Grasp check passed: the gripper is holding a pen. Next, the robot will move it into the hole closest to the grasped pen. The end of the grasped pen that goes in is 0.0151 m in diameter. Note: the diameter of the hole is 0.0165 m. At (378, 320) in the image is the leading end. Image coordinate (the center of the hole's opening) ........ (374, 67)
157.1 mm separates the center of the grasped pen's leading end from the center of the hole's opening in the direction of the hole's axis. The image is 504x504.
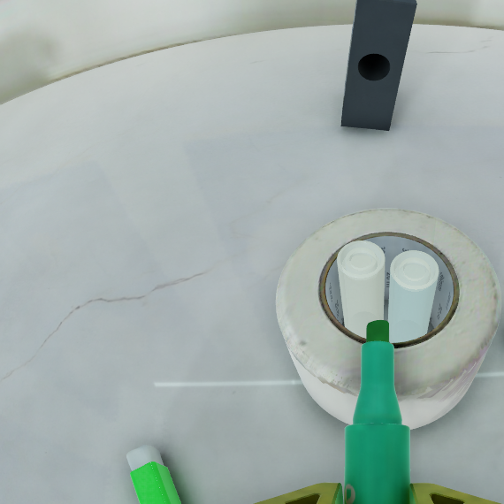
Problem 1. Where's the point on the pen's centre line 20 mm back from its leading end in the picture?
(377, 400)
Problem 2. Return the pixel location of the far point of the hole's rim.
(374, 80)
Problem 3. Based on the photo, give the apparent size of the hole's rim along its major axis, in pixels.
32
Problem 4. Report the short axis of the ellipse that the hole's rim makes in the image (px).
27
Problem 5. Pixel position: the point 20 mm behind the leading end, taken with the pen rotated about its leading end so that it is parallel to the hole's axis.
(379, 396)
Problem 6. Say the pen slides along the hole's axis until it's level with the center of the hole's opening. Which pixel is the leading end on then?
(373, 48)
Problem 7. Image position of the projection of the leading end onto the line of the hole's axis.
(379, 341)
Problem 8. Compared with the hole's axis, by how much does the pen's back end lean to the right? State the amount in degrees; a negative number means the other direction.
-2
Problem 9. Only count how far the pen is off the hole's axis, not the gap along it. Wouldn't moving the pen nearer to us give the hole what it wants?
No
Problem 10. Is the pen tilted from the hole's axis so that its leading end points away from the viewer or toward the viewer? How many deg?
10° toward
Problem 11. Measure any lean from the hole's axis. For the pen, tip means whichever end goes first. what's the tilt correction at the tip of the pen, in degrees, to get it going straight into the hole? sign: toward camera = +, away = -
-10°
